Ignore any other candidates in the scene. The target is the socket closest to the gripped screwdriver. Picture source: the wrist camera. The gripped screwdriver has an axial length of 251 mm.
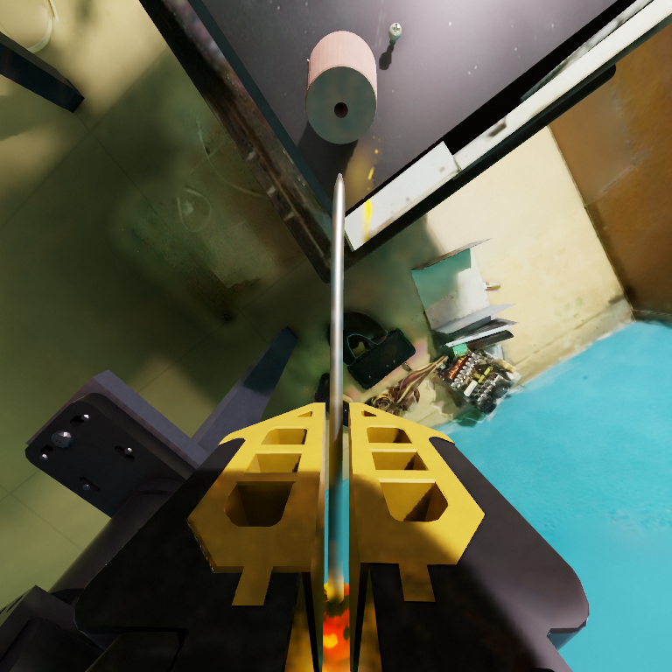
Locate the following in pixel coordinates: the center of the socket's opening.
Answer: [341, 110]

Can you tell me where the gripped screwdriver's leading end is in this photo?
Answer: [339, 174]

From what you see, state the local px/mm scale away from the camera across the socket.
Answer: 2.6

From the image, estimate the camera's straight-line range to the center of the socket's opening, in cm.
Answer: 14.3 cm

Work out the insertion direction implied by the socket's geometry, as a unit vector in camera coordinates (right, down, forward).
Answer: [0.02, -0.97, 0.22]

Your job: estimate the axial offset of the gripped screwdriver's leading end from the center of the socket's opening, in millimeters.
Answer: 32.6 mm

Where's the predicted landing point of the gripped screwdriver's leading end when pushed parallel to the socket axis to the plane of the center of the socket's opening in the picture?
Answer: [340, 110]

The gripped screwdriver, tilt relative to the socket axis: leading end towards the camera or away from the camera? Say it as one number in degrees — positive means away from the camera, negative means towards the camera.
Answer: -7.3

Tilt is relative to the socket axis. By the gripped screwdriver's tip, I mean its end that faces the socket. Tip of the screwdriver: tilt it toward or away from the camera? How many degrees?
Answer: Away, 7.3°
